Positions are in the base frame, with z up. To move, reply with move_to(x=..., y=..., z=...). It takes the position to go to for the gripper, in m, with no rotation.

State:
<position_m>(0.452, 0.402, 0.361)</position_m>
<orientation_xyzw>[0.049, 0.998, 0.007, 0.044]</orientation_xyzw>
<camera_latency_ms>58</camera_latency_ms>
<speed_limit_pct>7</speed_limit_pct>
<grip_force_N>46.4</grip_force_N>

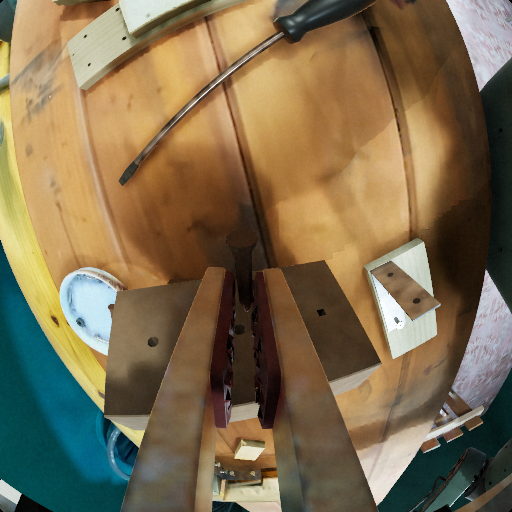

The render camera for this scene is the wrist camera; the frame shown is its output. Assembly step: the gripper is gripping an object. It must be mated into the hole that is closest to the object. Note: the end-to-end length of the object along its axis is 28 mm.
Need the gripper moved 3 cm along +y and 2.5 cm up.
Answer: move_to(x=0.452, y=0.432, z=0.386)
